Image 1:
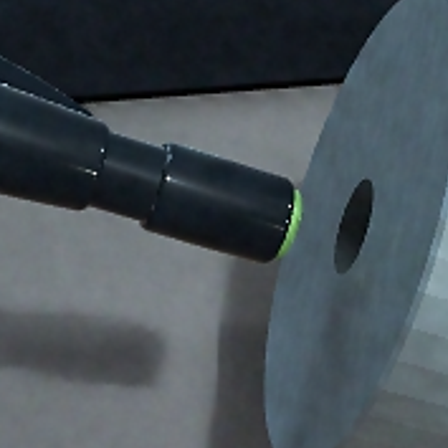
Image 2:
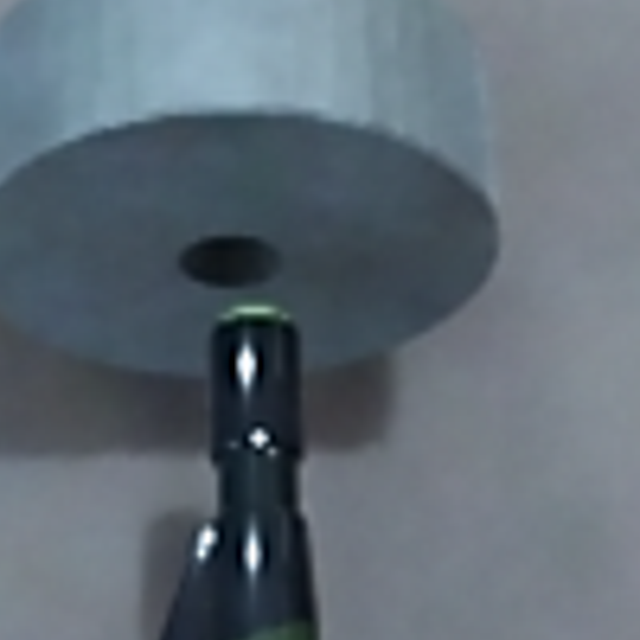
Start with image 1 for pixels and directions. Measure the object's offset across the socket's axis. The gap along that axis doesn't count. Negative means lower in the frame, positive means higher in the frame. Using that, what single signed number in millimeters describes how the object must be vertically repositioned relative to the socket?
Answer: +1.9 mm

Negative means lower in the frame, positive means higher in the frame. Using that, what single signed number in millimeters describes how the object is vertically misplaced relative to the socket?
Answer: -1.9 mm

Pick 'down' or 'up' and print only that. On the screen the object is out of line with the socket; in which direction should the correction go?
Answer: up
